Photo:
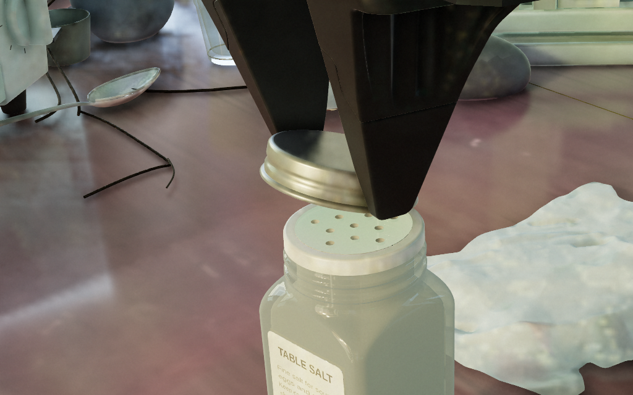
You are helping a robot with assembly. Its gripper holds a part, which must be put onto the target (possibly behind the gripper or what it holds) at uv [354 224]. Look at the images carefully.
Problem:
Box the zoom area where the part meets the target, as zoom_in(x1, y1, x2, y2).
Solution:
zoom_in(190, 50, 480, 340)
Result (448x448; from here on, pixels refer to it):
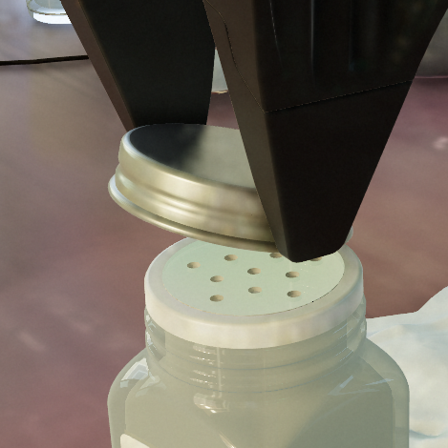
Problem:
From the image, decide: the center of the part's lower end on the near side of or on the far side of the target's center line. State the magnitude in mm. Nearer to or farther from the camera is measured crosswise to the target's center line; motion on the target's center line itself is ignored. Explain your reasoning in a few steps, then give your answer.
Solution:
Bottom at (229, 211), target at (253, 270)
Gap along the axis ≈ 9.2 mm
Pushed straight on, it lands at (232, 257)
Its miss has a component of 14.2 px to the far side
Scale that way ≈ 2.56 px/mm
Offset = 14.2 / 2.56 = 5.5 mm
Answer: far side, 5.5 mm
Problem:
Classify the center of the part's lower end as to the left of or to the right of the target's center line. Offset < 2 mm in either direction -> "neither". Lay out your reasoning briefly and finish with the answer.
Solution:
Bottom at (229, 211), target at (253, 270)
Gap along the axis ≈ 9.2 mm
Pushed straight on, it lands at (232, 257)
Its miss has a component of 20.8 px left
Scale that way ≈ 5.52 px/mm
Offset = 20.8 / 5.52 = 3.8 mm
Answer: left
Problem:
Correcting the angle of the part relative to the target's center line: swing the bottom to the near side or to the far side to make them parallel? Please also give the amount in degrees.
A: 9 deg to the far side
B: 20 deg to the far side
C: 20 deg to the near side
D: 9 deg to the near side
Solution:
A
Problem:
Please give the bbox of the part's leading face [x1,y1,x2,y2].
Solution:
[106, 173, 351, 255]
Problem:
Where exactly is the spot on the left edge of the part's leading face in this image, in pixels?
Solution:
(106, 190)
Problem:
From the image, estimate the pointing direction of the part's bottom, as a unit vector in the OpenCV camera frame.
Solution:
[-0.17, 0.94, 0.29]
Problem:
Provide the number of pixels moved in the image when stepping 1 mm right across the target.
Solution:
5.6
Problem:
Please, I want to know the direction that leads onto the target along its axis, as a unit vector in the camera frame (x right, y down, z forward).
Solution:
[0.06, 0.89, 0.44]
